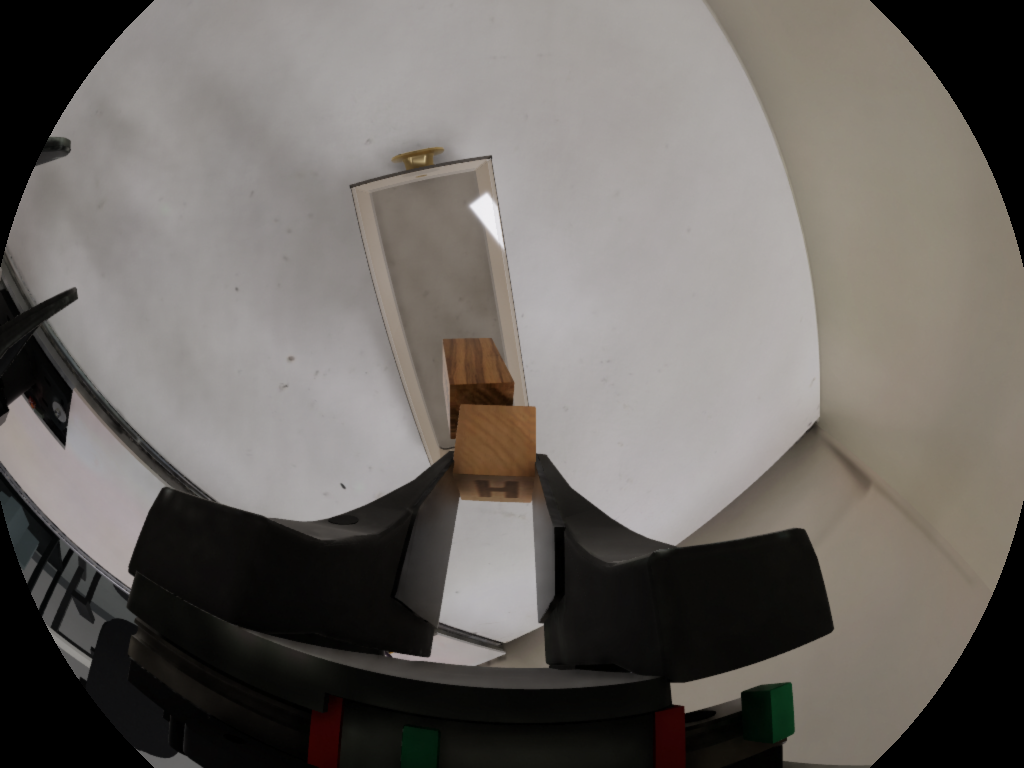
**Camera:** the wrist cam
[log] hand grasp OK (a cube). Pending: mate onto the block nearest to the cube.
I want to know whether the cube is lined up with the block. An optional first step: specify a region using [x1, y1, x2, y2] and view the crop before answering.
[380, 340, 600, 560]
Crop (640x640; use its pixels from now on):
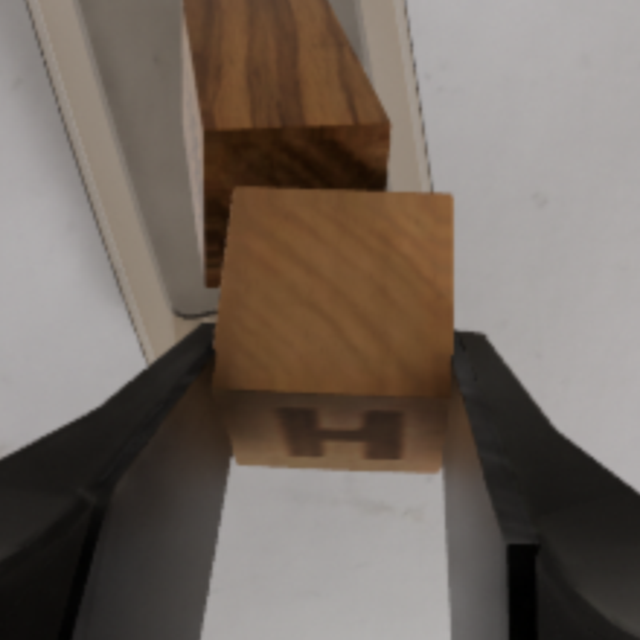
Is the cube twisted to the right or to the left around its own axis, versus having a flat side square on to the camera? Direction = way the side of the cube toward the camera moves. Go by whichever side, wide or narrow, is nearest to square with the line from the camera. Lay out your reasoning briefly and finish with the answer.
Across its leading end, its midline runs from [244, 241] to [447, 247]
Square to the camera, that would run from [244, 238] to [447, 250]
So it's rolled about 3° to the left
Final answer: Left
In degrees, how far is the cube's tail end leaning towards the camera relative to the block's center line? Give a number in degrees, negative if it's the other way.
-23
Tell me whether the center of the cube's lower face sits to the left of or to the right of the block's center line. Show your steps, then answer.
Leading end at [345, 244], block at [295, 209]
Gap along the axis ≈ 15.0 mm
Pushed straight on, it lands at [327, 192]
Its miss has a component of 35.1 px to the right
Scale that way ≈ 6.37 px/mm
Offset = 35.1 / 6.37 = 5.5 mm
Final answer: Right
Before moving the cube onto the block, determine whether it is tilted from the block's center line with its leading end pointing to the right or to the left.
Right
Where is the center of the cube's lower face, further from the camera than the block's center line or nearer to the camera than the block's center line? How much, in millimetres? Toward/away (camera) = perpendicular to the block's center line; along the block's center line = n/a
Nearer, 1.2 mm
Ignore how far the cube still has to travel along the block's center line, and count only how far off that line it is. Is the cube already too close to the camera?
Yes
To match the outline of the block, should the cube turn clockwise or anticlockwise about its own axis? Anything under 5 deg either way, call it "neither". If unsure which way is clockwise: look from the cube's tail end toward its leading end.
Clockwise
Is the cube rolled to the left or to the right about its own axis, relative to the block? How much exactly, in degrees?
Left, 7 deg
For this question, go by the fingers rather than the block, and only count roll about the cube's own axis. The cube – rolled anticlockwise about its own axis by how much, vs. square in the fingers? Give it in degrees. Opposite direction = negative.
1
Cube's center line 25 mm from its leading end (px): [336, 405]
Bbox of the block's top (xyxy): [201, 122, 393, 290]
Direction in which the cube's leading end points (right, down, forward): [0.03, -0.80, 0.60]
